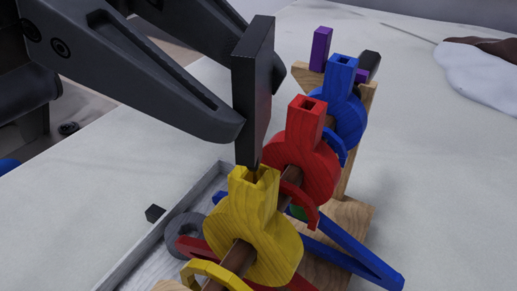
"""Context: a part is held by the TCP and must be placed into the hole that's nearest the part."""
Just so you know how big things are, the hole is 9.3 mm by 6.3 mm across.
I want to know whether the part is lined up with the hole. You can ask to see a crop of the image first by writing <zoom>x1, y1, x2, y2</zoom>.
<zoom>200, 100, 300, 200</zoom>
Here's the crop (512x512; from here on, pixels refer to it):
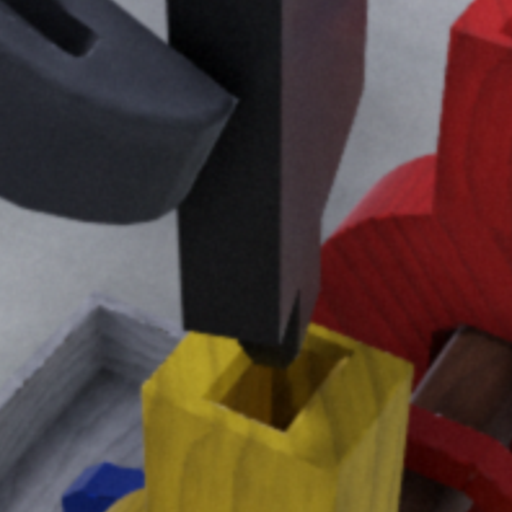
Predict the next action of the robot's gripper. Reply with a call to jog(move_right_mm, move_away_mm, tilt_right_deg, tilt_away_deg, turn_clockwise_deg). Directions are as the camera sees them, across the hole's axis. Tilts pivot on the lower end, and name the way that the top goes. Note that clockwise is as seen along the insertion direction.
jog(0.1, -0.5, 1, 1, 16)
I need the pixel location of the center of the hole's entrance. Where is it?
(279, 374)
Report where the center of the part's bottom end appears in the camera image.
(279, 342)
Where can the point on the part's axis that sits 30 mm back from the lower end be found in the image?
(280, 37)
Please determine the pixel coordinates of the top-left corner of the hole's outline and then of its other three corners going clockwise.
(271, 322), (345, 352), (287, 430), (210, 396)
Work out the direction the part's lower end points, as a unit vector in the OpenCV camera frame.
[-0.01, 0.74, 0.67]
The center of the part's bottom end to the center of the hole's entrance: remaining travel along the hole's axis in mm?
3.2 mm
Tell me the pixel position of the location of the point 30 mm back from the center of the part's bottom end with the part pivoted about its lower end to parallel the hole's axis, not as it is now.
(291, 32)
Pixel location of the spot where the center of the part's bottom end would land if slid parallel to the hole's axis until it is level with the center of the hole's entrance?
(278, 370)
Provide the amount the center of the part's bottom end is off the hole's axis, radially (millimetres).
0.5 mm
